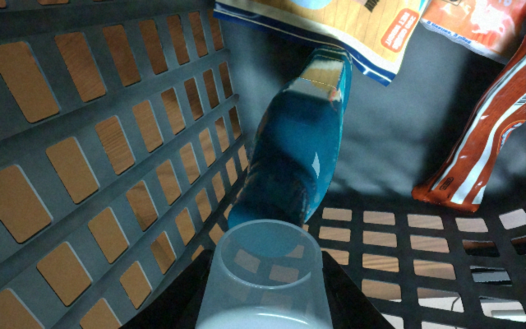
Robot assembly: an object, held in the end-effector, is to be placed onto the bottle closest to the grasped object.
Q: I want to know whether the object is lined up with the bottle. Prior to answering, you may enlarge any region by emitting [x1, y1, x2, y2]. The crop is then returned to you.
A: [160, 129, 360, 329]
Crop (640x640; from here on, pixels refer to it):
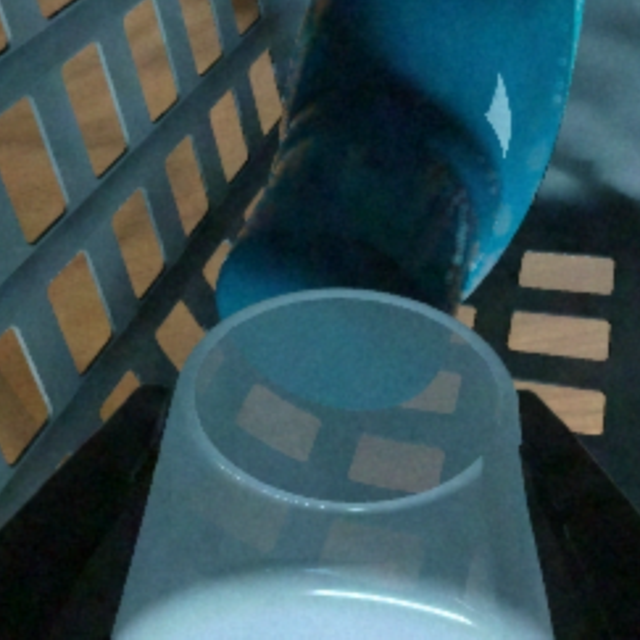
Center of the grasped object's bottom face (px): (346, 409)
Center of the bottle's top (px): (323, 331)
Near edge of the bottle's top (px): (355, 246)
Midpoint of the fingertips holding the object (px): (342, 458)
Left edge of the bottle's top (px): (213, 283)
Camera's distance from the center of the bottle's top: 10.2 cm
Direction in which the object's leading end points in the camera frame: [0.06, -0.54, 0.84]
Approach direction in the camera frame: [0.30, -0.51, 0.81]
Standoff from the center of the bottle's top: 9 mm
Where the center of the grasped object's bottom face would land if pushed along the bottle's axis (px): (370, 342)
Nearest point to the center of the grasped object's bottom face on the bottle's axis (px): (295, 395)

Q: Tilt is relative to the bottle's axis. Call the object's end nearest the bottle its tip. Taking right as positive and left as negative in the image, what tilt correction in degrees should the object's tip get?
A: 14°

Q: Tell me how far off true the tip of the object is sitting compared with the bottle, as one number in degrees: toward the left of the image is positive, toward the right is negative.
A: 14°
